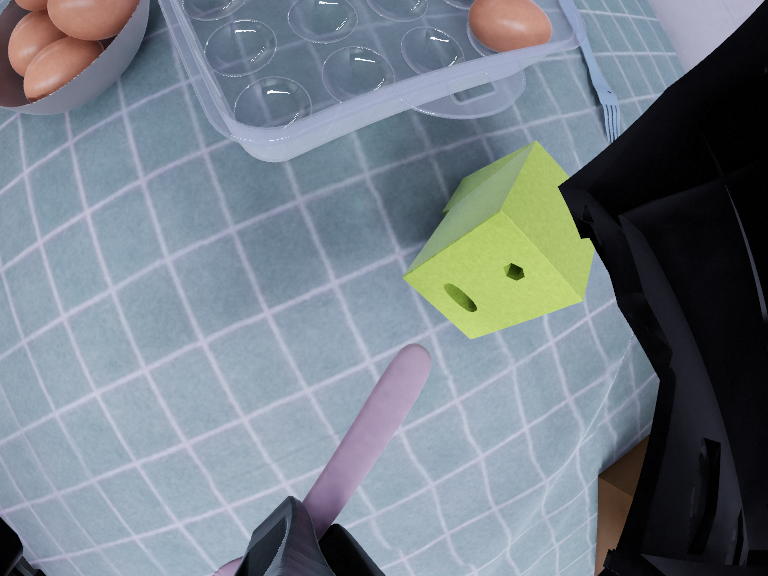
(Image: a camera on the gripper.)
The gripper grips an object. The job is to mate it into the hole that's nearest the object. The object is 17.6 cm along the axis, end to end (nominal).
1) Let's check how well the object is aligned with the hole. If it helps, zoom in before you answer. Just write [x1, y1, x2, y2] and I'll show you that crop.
[280, 180, 570, 470]
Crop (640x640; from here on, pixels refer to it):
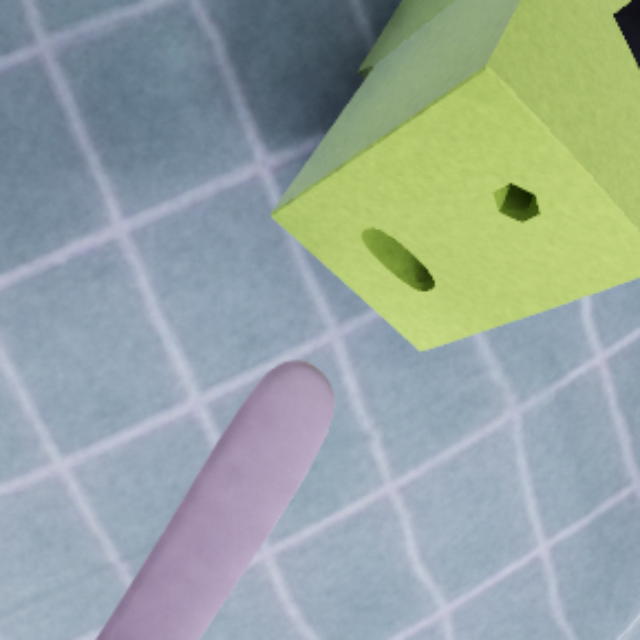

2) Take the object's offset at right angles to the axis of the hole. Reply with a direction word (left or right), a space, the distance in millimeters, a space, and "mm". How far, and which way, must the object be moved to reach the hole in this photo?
right 3.1 mm

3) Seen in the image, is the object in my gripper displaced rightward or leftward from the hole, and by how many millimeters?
Leftward, 3.1 mm
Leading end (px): (316, 369)
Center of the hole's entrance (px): (398, 260)
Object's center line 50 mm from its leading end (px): (162, 607)

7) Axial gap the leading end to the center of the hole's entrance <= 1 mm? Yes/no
No
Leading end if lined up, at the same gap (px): (332, 377)
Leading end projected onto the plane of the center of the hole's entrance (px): (384, 253)
